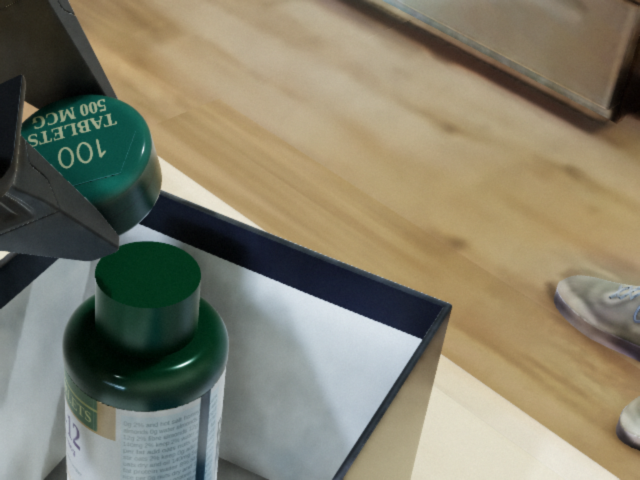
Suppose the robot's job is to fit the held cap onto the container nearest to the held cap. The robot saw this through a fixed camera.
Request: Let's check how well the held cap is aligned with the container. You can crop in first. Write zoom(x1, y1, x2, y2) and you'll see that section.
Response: zoom(0, 40, 340, 380)
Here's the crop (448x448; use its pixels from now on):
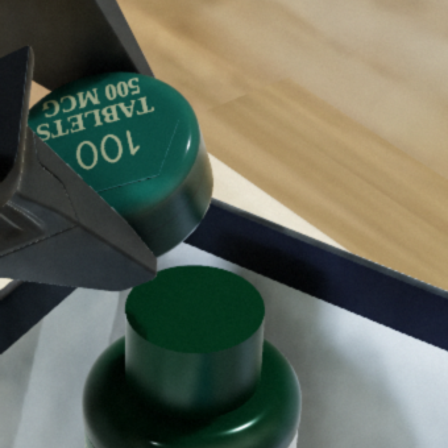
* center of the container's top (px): (195, 307)
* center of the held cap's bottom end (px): (121, 195)
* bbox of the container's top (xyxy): [124, 264, 264, 353]
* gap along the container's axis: 30.5 mm
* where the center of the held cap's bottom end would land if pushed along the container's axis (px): (122, 306)

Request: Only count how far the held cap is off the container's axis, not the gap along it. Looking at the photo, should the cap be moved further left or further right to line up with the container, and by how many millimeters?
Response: Further right, 16.1 mm

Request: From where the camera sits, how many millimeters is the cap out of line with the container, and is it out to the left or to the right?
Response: 16.1 mm, to the left

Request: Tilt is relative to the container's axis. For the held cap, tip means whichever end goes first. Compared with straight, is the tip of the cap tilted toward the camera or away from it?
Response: The tip is tilted 16° away from the camera.

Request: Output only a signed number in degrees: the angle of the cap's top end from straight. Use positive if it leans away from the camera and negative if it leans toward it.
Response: -16

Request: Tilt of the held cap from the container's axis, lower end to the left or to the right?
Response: right

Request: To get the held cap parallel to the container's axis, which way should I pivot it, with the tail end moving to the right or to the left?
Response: right
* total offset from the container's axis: 16.1 mm
